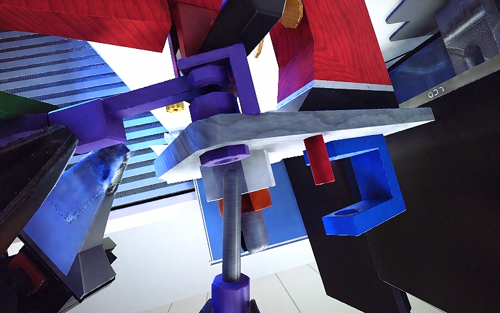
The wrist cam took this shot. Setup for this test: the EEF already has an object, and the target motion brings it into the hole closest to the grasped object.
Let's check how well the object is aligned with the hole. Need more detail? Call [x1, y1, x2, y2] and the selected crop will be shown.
[170, 130, 300, 260]
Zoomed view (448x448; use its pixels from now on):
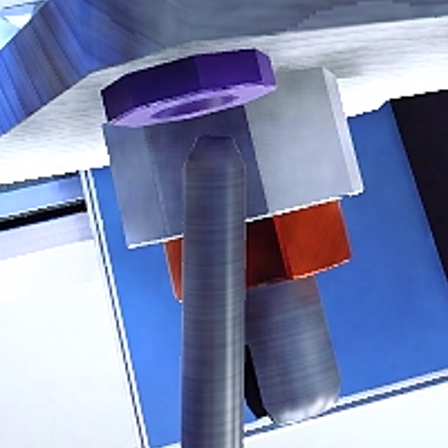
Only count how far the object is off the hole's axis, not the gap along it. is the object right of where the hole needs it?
yes
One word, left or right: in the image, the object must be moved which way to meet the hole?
left
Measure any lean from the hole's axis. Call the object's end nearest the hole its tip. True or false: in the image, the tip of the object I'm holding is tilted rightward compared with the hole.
True
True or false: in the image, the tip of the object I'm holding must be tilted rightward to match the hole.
False
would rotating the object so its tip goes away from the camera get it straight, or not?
yes
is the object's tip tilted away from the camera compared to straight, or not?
no
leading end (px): (215, 135)
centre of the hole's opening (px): (194, 107)
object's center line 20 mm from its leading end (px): (213, 315)
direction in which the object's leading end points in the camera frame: [0.01, -1.00, 0.04]
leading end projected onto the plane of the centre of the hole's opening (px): (208, 103)
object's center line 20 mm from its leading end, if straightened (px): (256, 313)
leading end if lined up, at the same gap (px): (201, 138)
